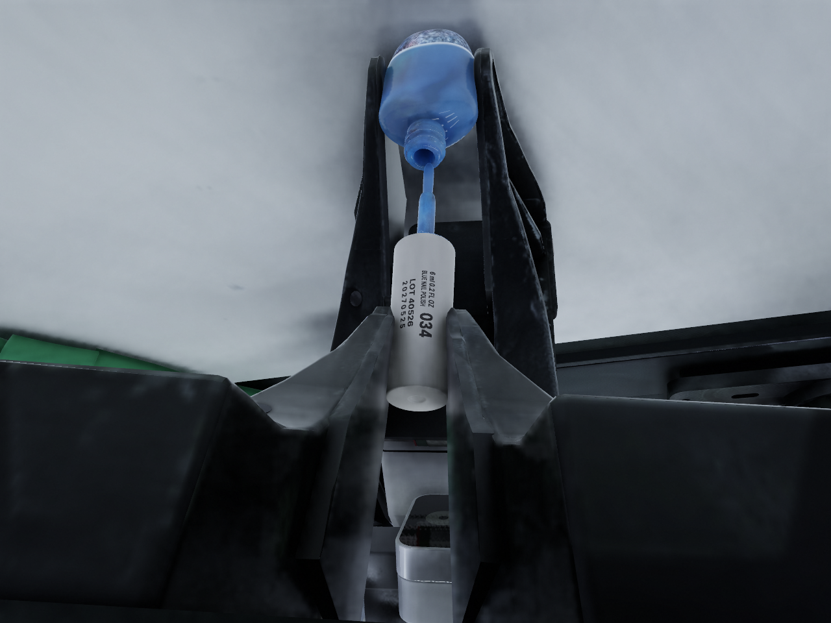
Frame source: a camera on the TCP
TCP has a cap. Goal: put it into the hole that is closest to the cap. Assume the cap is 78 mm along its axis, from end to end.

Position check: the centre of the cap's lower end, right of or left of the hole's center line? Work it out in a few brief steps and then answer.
Leading end at (429, 164), hole at (424, 157)
Gap along the axis ≈ 0.2 mm
Pushed straight in, it lands at (429, 163)
Its miss has a component of 5.6 px right
Scale that way ≈ 3.3 px/mm
Offset = 5.6 / 3.3 = 1.7 mm
So: Right

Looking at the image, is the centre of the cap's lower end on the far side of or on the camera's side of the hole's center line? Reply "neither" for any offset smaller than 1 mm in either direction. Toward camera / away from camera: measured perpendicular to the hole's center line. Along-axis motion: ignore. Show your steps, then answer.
Leading end at (429, 164), hole at (424, 157)
Gap along the axis ≈ 0.2 mm
Pushed straight in, it lands at (429, 163)
Its miss has a component of 6.0 px away from the camera
Scale that way ≈ 2.55 px/mm
Offset = 6.0 / 2.55 = 2.4 mm
So: Far side

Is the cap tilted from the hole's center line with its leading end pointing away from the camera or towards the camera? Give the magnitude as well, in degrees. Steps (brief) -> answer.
If it were straight, the cap would be seen about 42° from end-on
It's seen about 43° from end-on
Its back end leans 43 - 42 = 1° away from the camera, so its leading end points towards the camera
So: Towards, 1°

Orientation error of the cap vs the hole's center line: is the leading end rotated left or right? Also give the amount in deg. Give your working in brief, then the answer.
Leading end at (429, 164)
50 mm back along its center line: (422, 300)
If it were straight, that would be at (420, 298)
The difference has a component of 2.0 px right
At about 3.89 px/mm, that's 2.0 / 3.89 = 0.5 mm
Its back end leans asin(0.5 / 50) = 1° that way, so its leading end points left
So: Left, 1°
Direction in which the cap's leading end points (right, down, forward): [0.05, -0.84, 0.54]
